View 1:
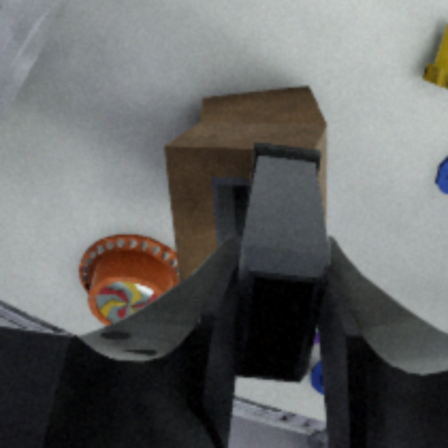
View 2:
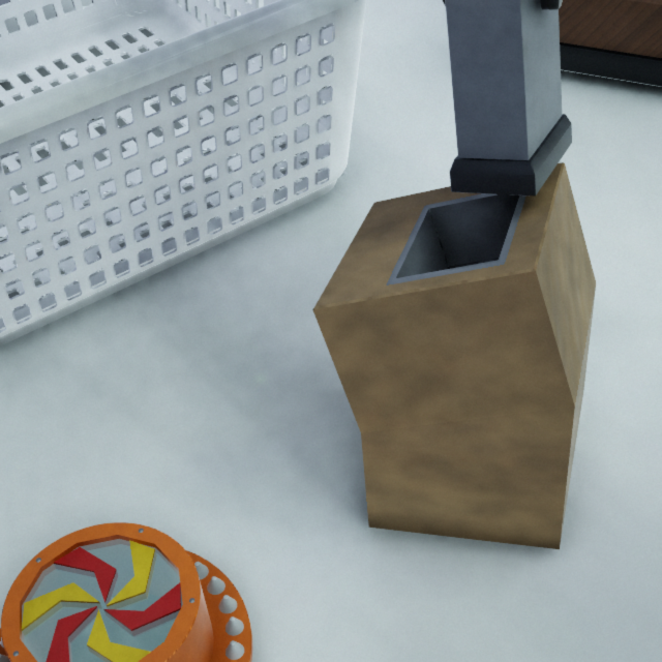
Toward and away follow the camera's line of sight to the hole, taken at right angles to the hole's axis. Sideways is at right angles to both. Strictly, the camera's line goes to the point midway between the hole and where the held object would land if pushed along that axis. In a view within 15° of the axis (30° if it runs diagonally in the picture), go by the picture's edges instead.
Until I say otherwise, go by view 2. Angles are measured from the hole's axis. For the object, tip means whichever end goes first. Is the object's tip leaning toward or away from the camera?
It's leaning away from the camera.
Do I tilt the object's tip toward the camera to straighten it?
Yes.
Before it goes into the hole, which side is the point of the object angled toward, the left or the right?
It's angled toward the left.
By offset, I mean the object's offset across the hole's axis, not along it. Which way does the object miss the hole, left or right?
right
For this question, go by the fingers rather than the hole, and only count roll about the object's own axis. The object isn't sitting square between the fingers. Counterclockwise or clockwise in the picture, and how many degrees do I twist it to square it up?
Counterclockwise, 7°
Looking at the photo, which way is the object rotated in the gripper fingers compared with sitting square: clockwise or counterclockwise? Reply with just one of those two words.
clockwise
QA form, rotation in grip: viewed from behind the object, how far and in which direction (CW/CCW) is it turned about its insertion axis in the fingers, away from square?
7° CW
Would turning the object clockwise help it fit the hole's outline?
No.
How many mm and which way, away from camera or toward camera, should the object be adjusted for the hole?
18.0 mm toward the camera.
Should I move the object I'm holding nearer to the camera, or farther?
I should move it nearer.
